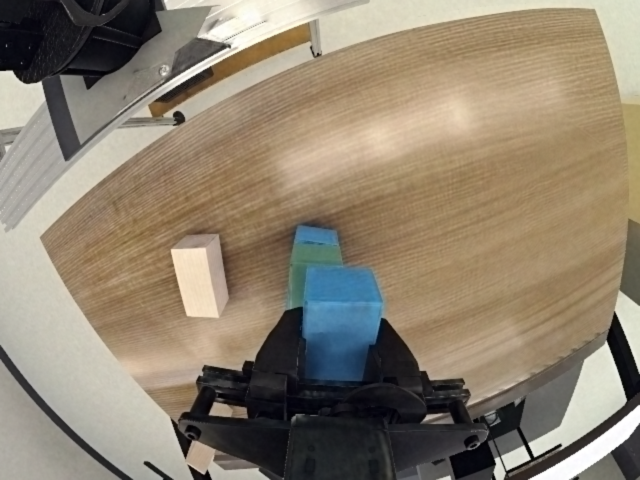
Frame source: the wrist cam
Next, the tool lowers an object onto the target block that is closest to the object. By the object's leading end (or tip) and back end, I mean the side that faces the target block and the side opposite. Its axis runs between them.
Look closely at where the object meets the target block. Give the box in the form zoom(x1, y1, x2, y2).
zoom(230, 160, 470, 400)
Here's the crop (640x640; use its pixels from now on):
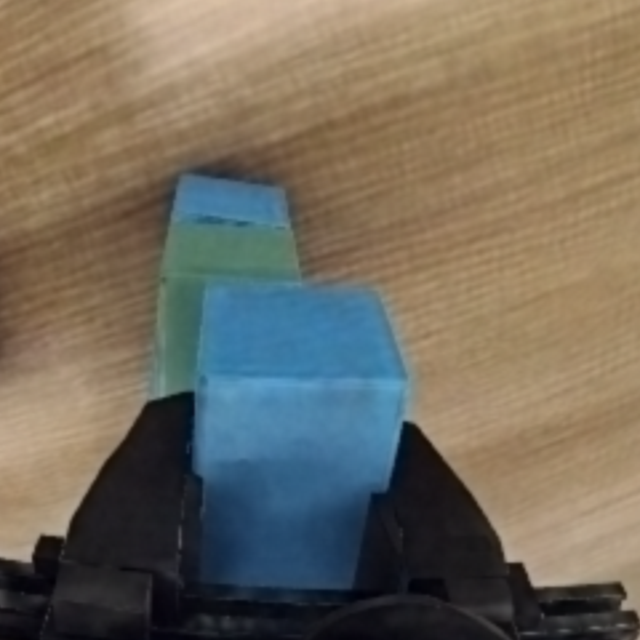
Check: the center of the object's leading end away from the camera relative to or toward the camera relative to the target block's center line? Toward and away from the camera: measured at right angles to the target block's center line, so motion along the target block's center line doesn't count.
toward
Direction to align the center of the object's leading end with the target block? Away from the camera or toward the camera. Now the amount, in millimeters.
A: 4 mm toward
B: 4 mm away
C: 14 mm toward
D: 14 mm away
D
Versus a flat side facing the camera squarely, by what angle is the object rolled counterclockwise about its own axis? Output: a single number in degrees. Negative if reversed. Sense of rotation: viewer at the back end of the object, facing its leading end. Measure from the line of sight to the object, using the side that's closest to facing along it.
-6
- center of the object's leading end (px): (277, 431)
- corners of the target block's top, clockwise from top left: (158, 272), (303, 283), (275, 503), (153, 494)
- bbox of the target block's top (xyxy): [153, 272, 303, 503]
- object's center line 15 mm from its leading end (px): (278, 484)
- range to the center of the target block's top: 17.9 cm
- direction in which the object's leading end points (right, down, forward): [0.03, -0.36, 0.93]
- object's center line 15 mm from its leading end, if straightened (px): (279, 484)
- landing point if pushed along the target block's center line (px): (274, 349)
